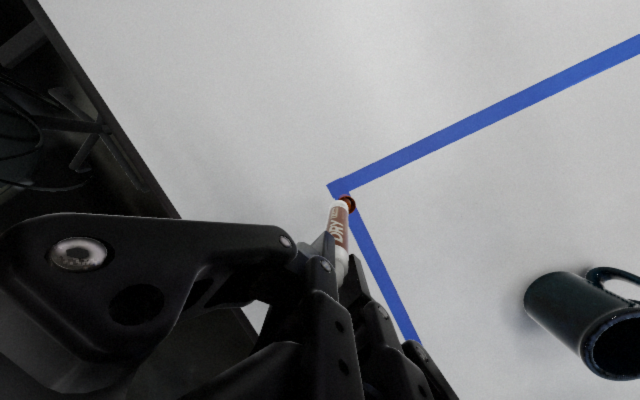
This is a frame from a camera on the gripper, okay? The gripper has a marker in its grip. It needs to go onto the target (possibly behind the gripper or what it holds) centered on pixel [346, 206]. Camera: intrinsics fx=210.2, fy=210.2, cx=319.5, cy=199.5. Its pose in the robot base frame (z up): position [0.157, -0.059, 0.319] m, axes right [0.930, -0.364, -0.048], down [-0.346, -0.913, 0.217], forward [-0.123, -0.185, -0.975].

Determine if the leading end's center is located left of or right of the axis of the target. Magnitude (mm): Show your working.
Leading end at (338, 208), target at (346, 206)
Gap along the axis ≈ 6.3 mm
Pushed straight on, it lands at (338, 207)
Its miss has a component of 8.0 px left
Scale that way ≈ 1.04 px/mm
Offset = 8.0 / 1.04 = 7.7 mm
So: 7.7 mm left
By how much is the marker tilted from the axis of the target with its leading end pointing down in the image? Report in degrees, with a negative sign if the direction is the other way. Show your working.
Leading end at (338, 208)
50 mm back along its center line: (336, 233)
If it were straight, that would be at (341, 226)
The difference has a component of 6.5 px down in the image
At about 1.33 px/mm, that's 6.5 / 1.33 = 4.9 mm
Its tail end leans asin(4.9 / 50) = 6° that way, so its leading end points up in the image
So: -6
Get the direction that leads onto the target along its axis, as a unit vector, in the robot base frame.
[0.00, 0.00, -1.00]
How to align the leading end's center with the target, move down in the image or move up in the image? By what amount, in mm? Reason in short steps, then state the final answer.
Leading end at (338, 208), target at (346, 206)
Gap along the axis ≈ 6.3 mm
Pushed straight on, it lands at (338, 207)
Its miss has a component of 0.3 px down in the image
Scale that way ≈ 1.0 px/mm
Offset = 0.3 / 1.0 = 0.3 mm
So: 0.3 mm up
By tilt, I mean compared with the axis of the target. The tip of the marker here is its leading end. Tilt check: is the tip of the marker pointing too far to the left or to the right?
right
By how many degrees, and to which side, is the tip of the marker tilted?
4° to the right
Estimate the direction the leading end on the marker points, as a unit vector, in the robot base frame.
[0.11, 0.06, -0.99]
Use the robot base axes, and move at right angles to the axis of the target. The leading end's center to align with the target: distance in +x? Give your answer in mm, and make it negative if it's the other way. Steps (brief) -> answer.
Move right ≈ 7.7 mm, along [0.93, -0.36, 0.00]
Move down in the image ≈ -0.3 mm, along [-0.36, -0.93, 0.00]
x: 7.7 × 0.93 + -0.3 × -0.36 = 7.3 mm
So: +7.3
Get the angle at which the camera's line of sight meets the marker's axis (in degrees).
21
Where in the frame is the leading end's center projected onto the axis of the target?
(347, 208)
